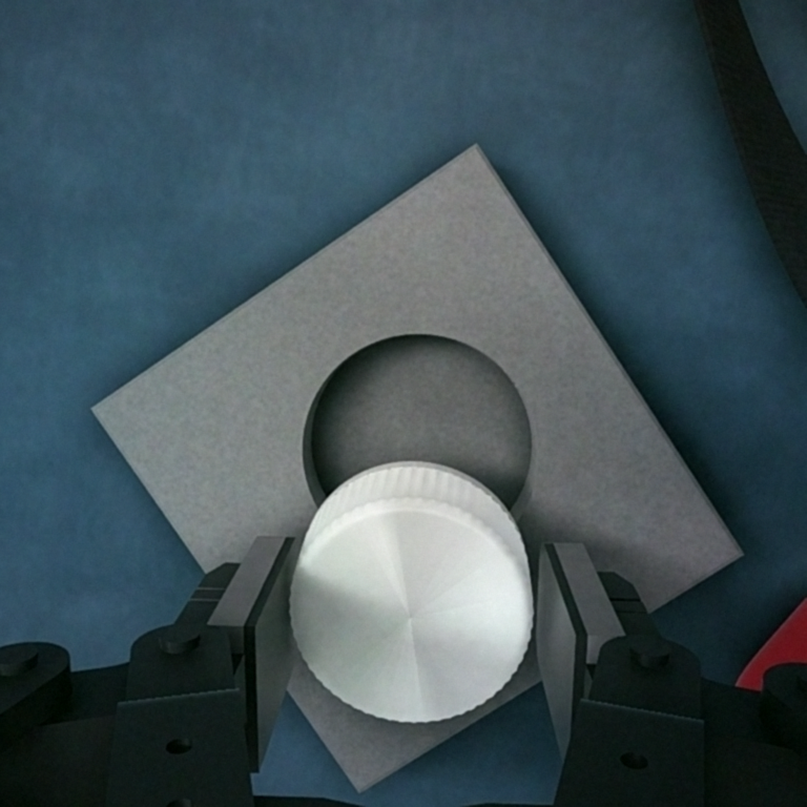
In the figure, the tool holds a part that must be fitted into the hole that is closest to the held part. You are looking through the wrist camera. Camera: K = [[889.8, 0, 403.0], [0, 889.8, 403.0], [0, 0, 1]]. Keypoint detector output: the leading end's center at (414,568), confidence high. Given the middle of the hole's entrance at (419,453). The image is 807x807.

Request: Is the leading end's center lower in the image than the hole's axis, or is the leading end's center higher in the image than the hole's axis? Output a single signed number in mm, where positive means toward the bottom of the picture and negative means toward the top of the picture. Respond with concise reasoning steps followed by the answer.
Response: Leading end at (414,568), hole at (419,453)
Gap along the axis ≈ 5.2 mm
Pushed straight in, it lands at (415,560)
Its miss has a component of 106.4 px toward the bottom of the picture
Scale that way ≈ 5.27 px/mm
Offset = 106.4 / 5.27 = 20.2 mm
So: 20.2
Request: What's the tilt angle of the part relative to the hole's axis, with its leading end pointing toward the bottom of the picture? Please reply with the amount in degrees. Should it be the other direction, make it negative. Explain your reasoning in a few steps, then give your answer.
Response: Leading end at (414,568)
10 mm back along its center line: (412,592)
If it were straight, that would be at (413,584)
The difference has a component of 8.5 px toward the bottom of the picture
At about 5.7 px/mm, that's 8.5 / 5.7 = 1.5 mm
Its back end leans asin(1.5 / 10) = 9° that way, so its leading end points toward the top of the picture
So: -9
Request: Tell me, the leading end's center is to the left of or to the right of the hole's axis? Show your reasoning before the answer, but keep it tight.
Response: Leading end at (414,568), hole at (419,453)
Gap along the axis ≈ 5.2 mm
Pushed straight in, it lands at (415,560)
Its miss has a component of 4.3 px left
Scale that way ≈ 5.36 px/mm
Offset = 4.3 / 5.36 = 0.8 mm
So: left
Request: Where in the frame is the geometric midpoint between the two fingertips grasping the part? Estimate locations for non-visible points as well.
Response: (417,604)
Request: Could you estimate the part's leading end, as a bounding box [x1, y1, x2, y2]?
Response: [303, 460, 526, 668]
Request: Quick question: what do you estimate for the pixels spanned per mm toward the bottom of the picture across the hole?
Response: 5.3
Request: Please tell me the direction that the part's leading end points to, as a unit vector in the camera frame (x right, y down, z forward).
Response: [0.04, -0.25, 0.97]
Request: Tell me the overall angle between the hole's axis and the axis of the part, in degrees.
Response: 9
